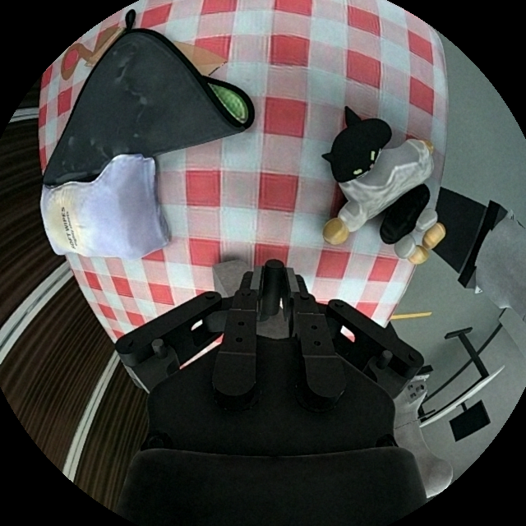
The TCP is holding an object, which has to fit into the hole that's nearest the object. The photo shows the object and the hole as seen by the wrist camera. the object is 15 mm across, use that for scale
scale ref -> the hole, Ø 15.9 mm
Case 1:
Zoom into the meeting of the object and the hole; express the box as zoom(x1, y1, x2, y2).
zoom(210, 250, 330, 370)
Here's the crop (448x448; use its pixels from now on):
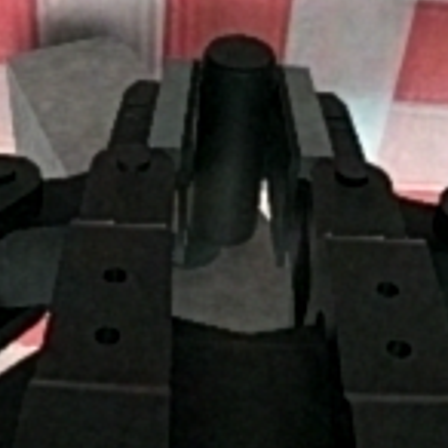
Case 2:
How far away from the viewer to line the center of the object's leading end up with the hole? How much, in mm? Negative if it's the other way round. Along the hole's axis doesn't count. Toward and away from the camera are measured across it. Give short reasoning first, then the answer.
Leading end at [222, 222], hole at [186, 243]
Gap along the axis ≈ 11.2 mm
Pushed straight in, it lands at [219, 258]
Its miss has a component of 12.3 px toward the viewer
Scale that way ≈ 3.18 px/mm
Offset = 12.3 / 3.18 = 3.9 mm
Answer: 3.9
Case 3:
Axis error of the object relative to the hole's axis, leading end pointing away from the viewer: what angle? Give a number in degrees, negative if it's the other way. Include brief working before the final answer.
Leading end at [222, 222]
30 mm back along its center line: [234, 107]
If it were straight, that would be at [233, 109]
The difference has a component of 1.8 px away from the viewer
At about 3.06 px/mm, that's 1.8 / 3.06 = 0.6 mm
Its back end leans asin(0.6 / 30) = 1° that way, so its leading end points toward the viewer
Answer: -1
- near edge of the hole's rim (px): [184, 269]
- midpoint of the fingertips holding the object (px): [233, 122]
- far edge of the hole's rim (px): [189, 219]
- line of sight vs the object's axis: 47°
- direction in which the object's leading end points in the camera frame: [-0.05, 0.86, 0.50]
